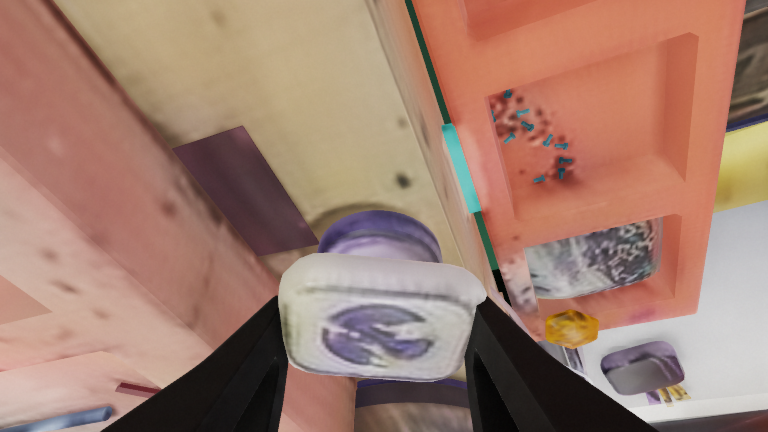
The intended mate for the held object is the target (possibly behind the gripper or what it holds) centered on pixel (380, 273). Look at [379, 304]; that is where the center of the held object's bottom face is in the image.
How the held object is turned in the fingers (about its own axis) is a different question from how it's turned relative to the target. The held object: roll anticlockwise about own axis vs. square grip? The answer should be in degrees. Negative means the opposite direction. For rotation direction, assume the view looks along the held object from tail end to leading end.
-7
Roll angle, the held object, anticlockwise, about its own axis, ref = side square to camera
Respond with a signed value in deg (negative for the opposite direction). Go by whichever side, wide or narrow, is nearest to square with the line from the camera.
-6
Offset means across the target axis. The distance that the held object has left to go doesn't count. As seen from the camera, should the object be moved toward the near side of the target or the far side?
far
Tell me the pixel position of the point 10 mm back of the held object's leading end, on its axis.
[378, 339]
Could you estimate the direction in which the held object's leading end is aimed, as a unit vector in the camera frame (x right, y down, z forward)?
[0.01, -0.67, 0.74]
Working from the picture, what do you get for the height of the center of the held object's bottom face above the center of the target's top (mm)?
13.1 mm
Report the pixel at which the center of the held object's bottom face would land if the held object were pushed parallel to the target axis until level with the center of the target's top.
[379, 264]
